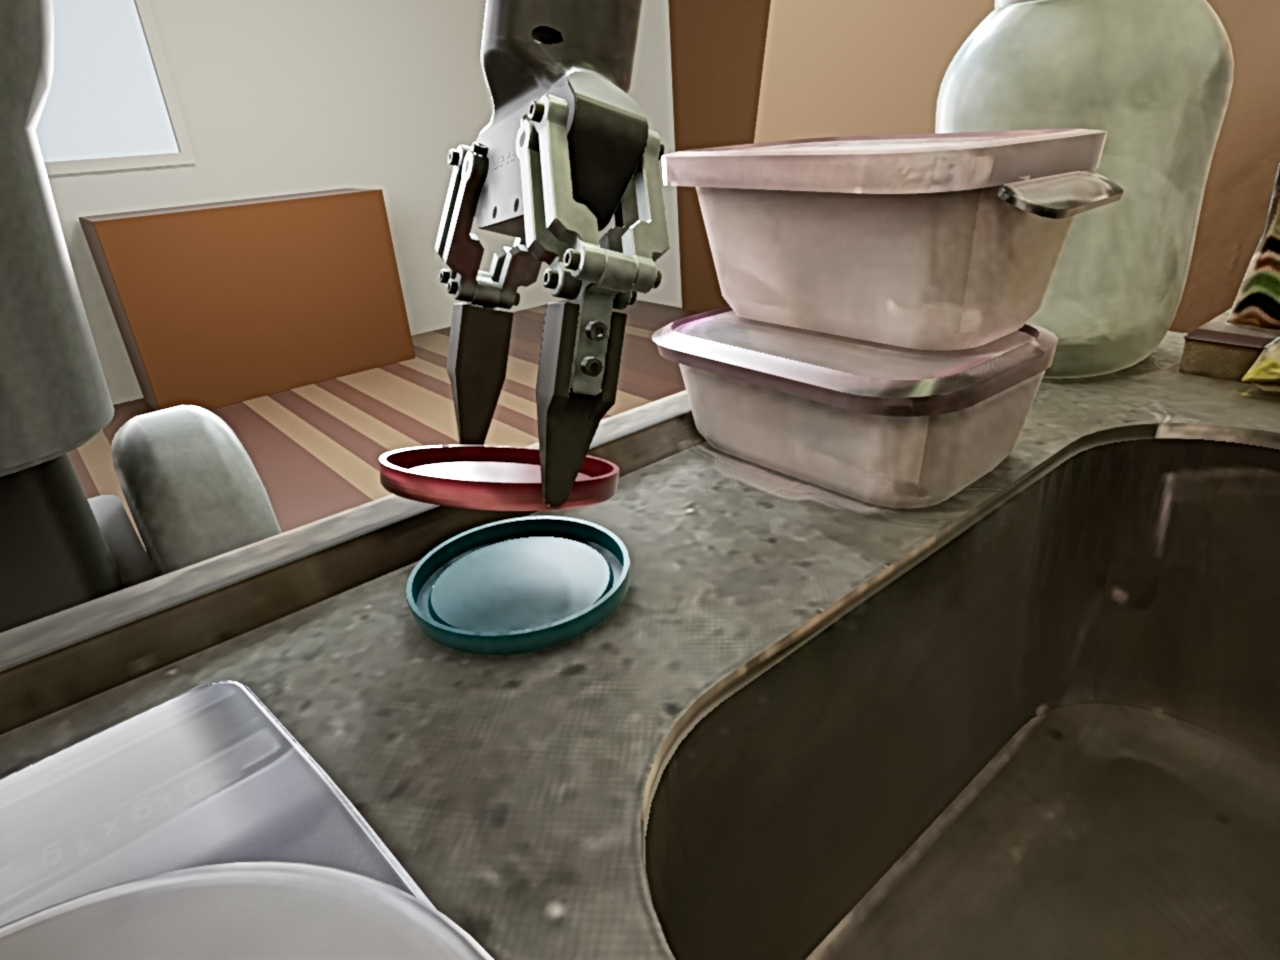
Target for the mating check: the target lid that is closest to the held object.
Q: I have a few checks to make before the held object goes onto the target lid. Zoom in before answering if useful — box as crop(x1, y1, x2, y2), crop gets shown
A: crop(270, 360, 720, 810)
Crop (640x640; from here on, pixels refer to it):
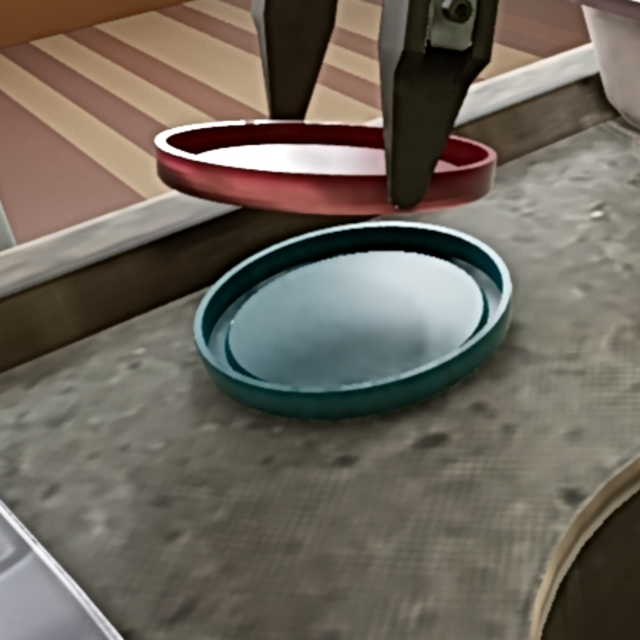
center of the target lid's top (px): (354, 296)
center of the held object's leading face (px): (329, 180)
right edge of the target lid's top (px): (508, 269)
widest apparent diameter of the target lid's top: 322 px
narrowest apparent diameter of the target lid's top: 163 px
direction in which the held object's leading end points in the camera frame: [-0.07, 0.98, 0.16]
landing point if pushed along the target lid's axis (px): (348, 296)
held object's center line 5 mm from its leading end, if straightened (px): (326, 161)

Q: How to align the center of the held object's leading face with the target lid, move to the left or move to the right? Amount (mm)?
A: 2 mm right

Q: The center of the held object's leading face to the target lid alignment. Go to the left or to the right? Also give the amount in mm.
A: 2 mm right

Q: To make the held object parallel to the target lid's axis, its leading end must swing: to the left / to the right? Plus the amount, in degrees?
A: 11° right

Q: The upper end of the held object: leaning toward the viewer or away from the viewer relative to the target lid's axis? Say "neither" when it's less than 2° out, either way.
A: away

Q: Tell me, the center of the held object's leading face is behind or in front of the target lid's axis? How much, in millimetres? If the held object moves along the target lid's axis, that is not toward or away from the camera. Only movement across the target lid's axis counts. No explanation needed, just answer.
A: 0 mm

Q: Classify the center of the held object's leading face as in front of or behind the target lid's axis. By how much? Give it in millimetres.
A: 0 mm
